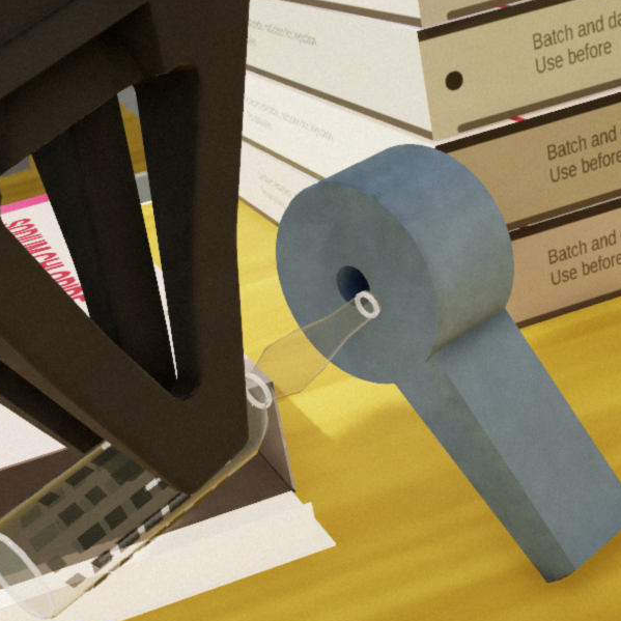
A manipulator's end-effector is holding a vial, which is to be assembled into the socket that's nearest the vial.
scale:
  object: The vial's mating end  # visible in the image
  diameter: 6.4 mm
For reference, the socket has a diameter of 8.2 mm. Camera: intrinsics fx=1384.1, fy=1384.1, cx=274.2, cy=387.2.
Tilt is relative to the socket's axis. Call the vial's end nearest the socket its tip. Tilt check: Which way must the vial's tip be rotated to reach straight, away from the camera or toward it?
The tip must be rotated 5° away from the camera.

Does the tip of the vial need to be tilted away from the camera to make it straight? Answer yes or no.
yes

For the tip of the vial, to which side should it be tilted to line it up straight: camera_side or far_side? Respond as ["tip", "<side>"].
["tip", "far_side"]

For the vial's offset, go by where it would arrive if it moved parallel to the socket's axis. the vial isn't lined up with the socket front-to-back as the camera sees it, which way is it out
forward, toward the camera

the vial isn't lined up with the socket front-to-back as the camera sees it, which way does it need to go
back, away from the camera

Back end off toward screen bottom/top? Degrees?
Toward screen bottom, 6°

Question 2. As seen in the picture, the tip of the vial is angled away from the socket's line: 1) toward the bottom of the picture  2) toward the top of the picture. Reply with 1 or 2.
2

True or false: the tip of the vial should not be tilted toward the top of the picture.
True

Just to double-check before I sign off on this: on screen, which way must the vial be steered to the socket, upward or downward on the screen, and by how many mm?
Upward, 4 mm

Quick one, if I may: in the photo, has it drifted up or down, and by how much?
Down, 4 mm
